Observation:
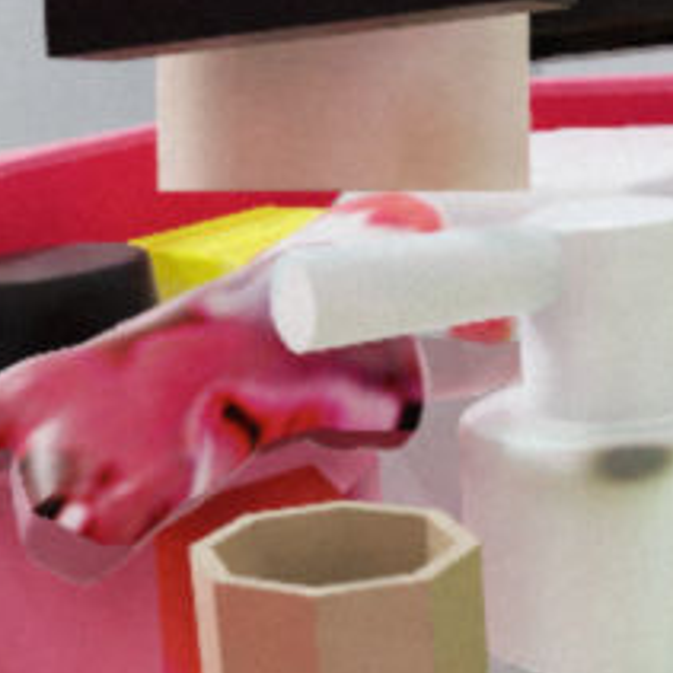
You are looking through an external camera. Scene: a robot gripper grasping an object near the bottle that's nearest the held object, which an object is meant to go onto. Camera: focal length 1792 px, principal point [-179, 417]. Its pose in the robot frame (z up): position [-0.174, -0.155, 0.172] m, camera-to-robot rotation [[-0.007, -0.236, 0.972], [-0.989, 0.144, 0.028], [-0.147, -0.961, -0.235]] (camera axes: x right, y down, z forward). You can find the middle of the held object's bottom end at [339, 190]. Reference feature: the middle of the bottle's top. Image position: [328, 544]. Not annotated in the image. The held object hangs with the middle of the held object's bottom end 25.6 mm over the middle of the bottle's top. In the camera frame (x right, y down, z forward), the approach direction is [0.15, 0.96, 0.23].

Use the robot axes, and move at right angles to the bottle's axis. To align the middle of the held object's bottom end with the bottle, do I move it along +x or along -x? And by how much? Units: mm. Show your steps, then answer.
Move right ≈ -2.6 mm, along [-0.26, -0.97, 0.00]
Move to the far side ≈ 2.7 mm, along [0.97, -0.26, 0.00]
x: -2.6 × -0.26 + 2.7 × 0.97 = 3.3 mm
Answer: +x, 3.3 mm

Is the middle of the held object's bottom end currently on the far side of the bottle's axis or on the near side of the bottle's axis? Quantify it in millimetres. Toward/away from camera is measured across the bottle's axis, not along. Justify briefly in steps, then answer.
Leading end at [339, 190], bottle at [328, 544]
Gap along the axis ≈ 25.6 mm
Pushed straight on, it lands at [368, 555]
Its miss has a component of 12.8 px to the near side
Scale that way ≈ 4.76 px/mm
Offset = 12.8 / 4.76 = 2.7 mm
Answer: Near side, 2.7 mm

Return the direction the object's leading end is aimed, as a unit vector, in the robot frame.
[-0.12, 0.15, -0.98]

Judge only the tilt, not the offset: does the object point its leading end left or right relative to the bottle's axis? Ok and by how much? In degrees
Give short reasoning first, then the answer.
Leading end at [339, 190]
10 mm back along its center line: [344, 37]
If it were straight, that would be at [327, 38]
The difference has a component of 18.0 px right
At about 16.04 px/mm, that's 18.0 / 16.04 = 1.1 mm
Its top leans asin(1.1 / 10) = 6° that way, so its leading end points left
Answer: Left, 6°

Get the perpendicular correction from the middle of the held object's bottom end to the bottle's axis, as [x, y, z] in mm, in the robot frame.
[3.3, 1.9, 0.0]

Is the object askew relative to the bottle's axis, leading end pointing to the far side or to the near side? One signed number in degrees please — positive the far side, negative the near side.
-9

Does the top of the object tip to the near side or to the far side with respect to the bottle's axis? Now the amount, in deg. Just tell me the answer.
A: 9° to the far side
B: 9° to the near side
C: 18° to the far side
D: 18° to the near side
A

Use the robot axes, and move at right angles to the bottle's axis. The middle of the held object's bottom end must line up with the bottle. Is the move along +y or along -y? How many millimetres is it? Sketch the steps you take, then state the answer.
Move right ≈ -2.6 mm, along [-0.26, -0.97, 0.00]
Move to the far side ≈ 2.7 mm, along [0.97, -0.26, 0.00]
y: -2.6 × -0.97 + 2.7 × -0.26 = 1.8 mm
Answer: +y, 1.8 mm

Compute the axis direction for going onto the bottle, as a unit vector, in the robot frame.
[0.00, 0.00, -1.00]
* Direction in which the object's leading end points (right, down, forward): [0.00, 0.99, 0.12]
